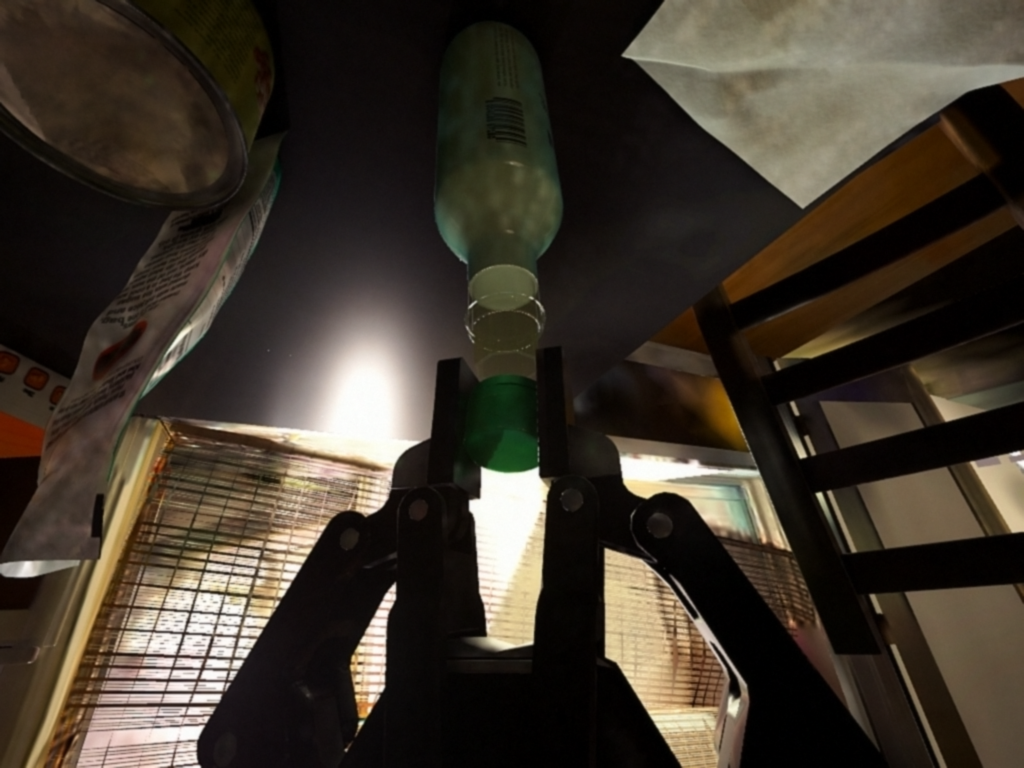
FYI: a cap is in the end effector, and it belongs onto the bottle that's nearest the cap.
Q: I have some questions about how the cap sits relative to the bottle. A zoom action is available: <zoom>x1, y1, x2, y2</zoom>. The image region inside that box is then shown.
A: <zoom>440, 310, 610, 480</zoom>
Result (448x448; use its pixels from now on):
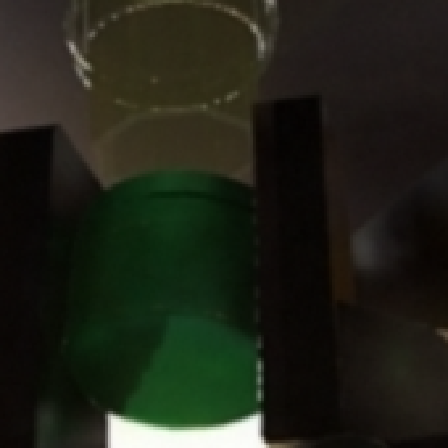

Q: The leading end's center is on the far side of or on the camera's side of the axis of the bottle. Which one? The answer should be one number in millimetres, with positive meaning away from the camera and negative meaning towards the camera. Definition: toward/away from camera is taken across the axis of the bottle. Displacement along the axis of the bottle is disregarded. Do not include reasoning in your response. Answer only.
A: 6.5

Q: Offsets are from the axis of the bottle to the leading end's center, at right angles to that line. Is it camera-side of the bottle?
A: No.

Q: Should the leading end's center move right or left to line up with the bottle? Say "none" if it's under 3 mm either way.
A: none

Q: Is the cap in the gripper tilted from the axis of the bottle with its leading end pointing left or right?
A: Right

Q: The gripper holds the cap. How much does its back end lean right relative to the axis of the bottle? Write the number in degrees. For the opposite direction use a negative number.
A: -6

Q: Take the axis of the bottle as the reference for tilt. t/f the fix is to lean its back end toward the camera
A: false

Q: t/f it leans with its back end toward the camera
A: true
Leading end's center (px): (185, 240)
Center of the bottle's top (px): (179, 153)
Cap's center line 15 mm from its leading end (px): (178, 348)
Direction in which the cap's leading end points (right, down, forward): [0.05, -0.75, 0.65]
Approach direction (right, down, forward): [-0.05, -0.88, 0.47]
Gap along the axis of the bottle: 8.0 mm
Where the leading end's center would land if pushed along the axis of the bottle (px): (182, 180)
